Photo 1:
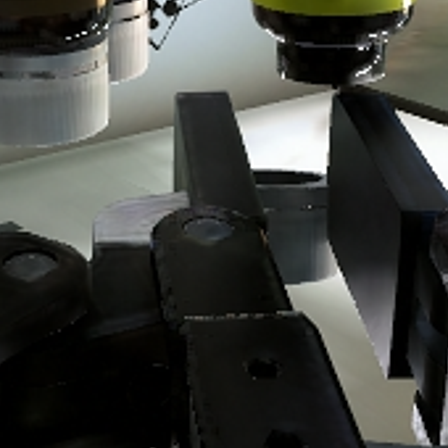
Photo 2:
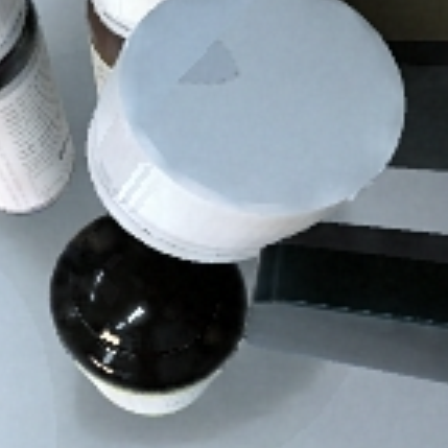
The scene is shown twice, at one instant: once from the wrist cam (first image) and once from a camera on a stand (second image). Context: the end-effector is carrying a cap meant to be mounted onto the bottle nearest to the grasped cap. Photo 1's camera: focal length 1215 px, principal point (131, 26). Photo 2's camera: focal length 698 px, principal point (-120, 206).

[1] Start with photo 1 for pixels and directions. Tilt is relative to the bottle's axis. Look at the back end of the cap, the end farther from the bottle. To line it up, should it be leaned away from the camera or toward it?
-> Away

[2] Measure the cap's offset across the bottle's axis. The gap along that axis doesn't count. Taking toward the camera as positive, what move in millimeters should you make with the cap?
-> -5.7 mm

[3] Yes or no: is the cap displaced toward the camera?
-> Yes

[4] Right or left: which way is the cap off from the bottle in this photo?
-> It's off to the left.

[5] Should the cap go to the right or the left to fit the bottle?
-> It should go to the right.
